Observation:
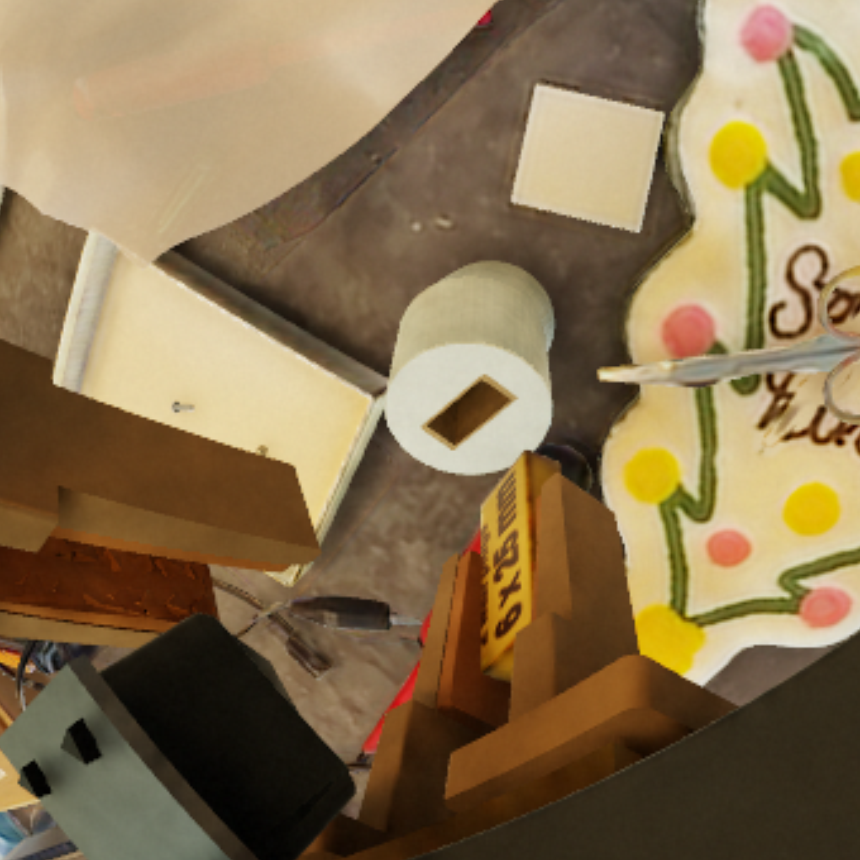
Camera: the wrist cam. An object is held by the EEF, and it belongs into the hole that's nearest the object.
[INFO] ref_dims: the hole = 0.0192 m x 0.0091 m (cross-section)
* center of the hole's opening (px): (468, 413)
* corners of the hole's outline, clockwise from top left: (425, 425), (482, 377), (511, 400), (454, 446)
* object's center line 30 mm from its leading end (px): (521, 602)
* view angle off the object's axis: 43°
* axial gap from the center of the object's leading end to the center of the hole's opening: 33 mm
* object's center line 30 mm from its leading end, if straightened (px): (522, 601)
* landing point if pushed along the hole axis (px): (515, 384)

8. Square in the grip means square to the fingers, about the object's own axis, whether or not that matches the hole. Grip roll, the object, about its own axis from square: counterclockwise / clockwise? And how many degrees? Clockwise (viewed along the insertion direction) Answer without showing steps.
counterclockwise, 11°

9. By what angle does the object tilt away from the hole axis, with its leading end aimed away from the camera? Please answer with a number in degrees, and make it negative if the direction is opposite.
0

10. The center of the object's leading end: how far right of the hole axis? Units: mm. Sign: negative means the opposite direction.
+11

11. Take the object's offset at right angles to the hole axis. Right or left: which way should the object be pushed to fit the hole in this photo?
It should be pushed to the left.

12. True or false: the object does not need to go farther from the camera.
False

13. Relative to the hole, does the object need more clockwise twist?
Yes.

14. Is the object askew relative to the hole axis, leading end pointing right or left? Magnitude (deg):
0°
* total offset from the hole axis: 14 mm
